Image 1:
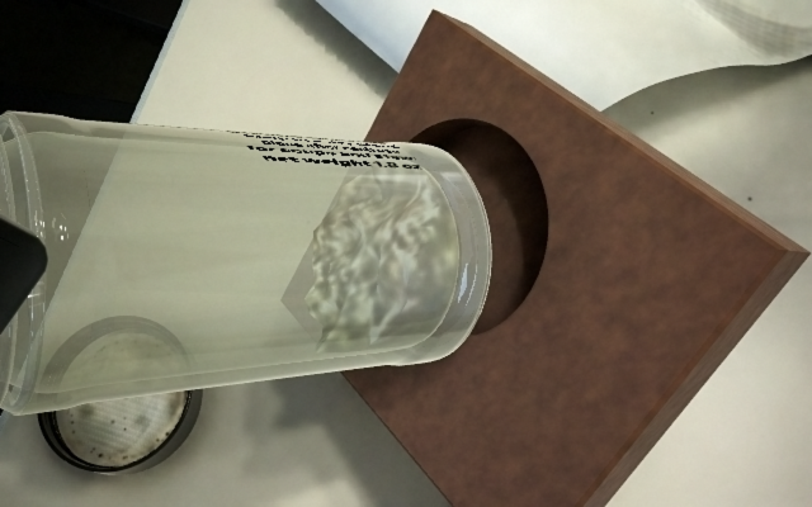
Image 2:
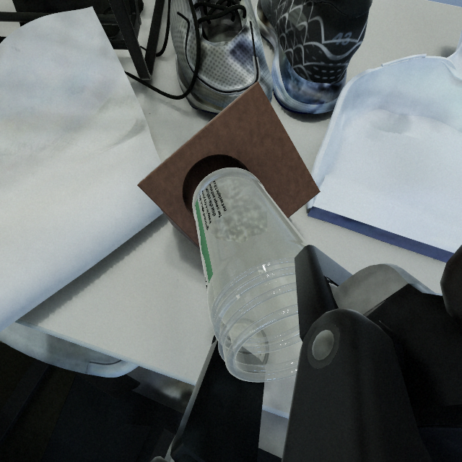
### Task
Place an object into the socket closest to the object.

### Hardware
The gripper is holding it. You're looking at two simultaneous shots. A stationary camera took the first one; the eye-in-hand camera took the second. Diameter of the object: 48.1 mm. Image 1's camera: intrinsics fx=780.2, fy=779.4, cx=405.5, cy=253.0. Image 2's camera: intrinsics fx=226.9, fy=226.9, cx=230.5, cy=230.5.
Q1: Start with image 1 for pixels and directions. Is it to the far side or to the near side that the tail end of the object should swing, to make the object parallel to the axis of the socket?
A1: near side

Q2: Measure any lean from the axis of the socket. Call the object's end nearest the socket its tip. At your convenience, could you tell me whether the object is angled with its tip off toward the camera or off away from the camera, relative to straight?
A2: Toward

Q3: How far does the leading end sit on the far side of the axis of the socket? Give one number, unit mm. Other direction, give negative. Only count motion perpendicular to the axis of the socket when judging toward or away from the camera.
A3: 3

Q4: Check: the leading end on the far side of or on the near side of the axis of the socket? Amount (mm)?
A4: 3 mm to the far side
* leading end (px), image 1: [422, 253]
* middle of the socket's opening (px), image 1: [452, 228]
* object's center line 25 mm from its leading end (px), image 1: [324, 255]
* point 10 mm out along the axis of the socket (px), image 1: [424, 225]
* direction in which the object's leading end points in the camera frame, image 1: [0.81, -0.02, 0.59]
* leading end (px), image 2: [228, 201]
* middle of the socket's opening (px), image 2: [219, 193]
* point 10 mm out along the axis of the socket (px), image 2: [222, 196]
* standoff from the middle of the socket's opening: 6 mm
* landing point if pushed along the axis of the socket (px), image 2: [226, 199]
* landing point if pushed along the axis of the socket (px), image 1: [439, 253]

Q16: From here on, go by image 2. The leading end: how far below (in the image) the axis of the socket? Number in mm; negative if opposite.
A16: 5

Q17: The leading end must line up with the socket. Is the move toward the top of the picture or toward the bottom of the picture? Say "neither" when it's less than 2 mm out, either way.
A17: up
